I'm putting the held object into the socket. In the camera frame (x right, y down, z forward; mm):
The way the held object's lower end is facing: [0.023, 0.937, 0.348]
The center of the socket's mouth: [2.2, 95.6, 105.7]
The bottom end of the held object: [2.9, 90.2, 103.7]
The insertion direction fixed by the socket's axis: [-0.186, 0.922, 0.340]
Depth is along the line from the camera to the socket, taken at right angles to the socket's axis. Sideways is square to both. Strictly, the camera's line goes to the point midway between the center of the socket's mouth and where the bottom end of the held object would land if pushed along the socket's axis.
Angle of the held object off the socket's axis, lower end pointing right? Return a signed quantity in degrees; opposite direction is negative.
11
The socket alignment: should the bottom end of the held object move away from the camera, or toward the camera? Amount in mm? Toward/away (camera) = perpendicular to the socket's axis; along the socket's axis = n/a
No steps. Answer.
Away, 0.1 mm
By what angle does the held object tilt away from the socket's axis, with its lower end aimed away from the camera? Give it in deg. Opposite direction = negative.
5
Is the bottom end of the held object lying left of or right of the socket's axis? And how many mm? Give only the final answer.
Left, 0.3 mm
